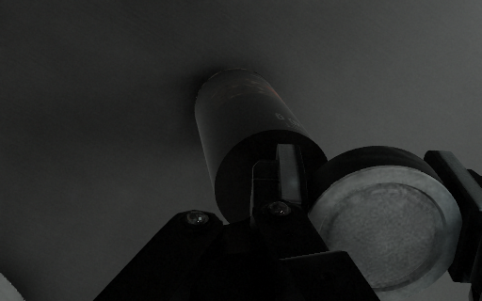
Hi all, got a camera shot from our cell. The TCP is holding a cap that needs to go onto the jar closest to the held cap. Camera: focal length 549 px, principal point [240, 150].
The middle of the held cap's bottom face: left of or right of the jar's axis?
right
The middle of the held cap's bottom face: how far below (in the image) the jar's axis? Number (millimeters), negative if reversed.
-8.3
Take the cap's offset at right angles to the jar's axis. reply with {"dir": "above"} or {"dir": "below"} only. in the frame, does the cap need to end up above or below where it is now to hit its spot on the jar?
{"dir": "below"}
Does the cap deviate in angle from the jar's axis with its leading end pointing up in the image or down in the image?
up
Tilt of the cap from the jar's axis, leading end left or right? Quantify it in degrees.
right, 8°
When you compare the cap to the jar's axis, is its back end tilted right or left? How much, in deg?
left, 8°
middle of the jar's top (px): [273, 185]
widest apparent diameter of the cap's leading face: 151 px
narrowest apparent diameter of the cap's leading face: 126 px
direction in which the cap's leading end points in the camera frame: [-0.01, -0.41, 0.91]
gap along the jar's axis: 38.9 mm
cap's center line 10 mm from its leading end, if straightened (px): [384, 232]
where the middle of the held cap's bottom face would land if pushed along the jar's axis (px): [327, 159]
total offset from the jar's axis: 20.2 mm
